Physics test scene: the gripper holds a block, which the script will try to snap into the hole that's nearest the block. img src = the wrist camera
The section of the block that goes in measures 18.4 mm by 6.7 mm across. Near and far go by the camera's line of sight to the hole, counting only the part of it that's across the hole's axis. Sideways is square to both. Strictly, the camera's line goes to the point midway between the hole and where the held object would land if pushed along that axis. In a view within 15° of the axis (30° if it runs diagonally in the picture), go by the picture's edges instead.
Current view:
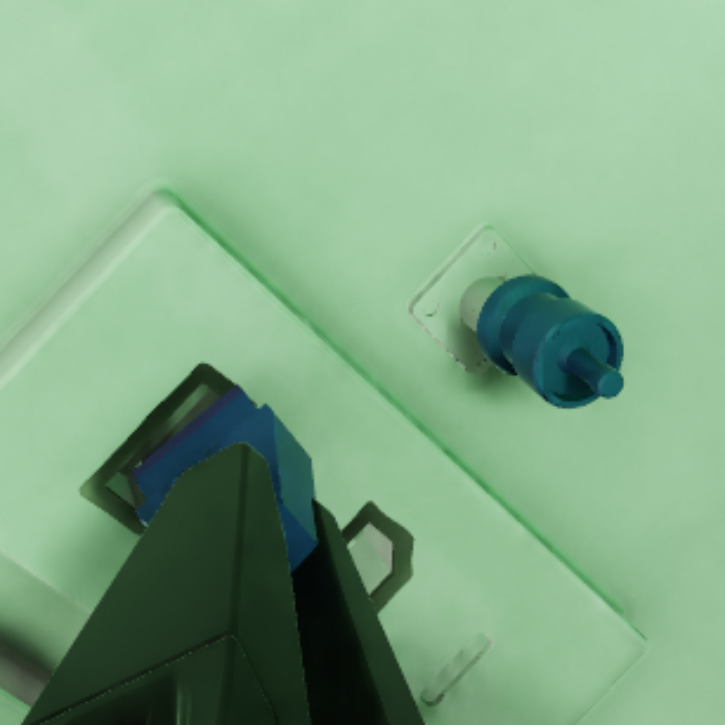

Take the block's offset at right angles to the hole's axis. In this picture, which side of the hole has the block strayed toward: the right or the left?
It has strayed toward the right.
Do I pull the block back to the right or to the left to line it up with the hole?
left
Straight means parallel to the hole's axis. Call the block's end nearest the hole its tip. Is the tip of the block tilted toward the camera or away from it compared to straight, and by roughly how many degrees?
Toward the camera, 4°
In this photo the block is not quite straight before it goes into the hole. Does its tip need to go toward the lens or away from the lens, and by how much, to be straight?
Away from the lens, 4°
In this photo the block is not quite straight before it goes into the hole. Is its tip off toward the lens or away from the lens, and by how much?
Toward the lens, 4°
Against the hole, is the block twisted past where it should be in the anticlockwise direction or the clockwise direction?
clockwise
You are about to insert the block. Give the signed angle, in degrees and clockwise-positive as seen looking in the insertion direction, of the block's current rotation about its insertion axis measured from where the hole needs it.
+8°
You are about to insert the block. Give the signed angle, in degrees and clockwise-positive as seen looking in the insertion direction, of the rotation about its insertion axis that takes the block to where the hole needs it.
-8°
